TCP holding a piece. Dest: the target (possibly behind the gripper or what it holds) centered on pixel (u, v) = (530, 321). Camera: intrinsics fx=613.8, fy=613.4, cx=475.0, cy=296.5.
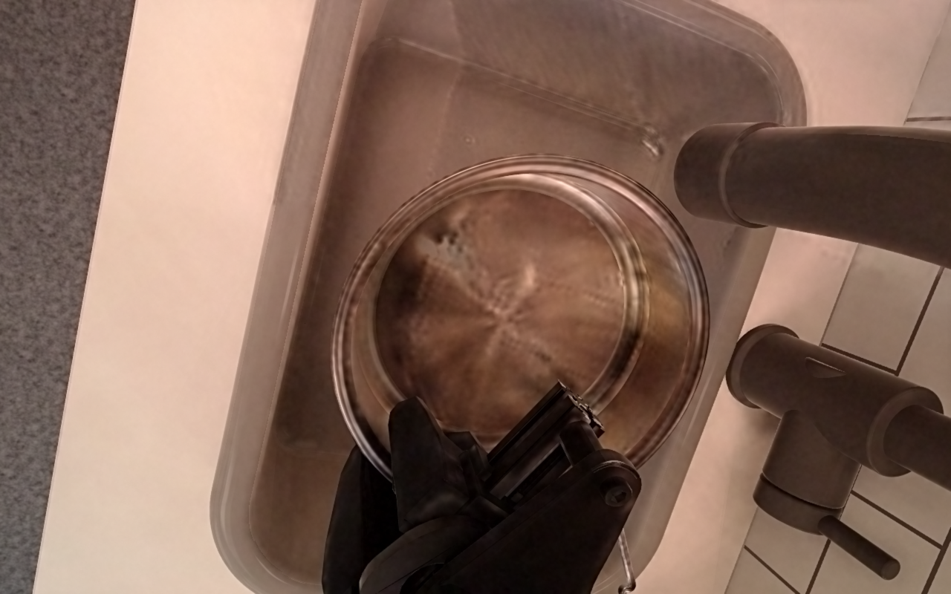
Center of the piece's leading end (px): [502, 316]
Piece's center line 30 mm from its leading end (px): [531, 354]
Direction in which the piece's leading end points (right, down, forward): [-0.20, -0.29, 0.94]
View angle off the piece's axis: 23.4°
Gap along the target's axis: 29.1 mm
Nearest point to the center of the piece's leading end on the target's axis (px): [565, 346]
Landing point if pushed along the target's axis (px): [474, 293]

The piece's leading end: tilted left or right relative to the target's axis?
Right

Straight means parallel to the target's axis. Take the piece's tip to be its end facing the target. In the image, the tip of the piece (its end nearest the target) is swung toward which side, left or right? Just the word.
right

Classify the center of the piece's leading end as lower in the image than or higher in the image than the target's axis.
Higher

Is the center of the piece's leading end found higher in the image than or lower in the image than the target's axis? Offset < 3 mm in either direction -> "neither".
Higher

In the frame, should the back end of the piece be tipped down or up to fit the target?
up

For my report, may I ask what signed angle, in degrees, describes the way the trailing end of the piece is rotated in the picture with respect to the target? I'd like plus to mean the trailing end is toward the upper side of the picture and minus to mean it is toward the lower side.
-2.8°
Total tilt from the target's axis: 6.0°
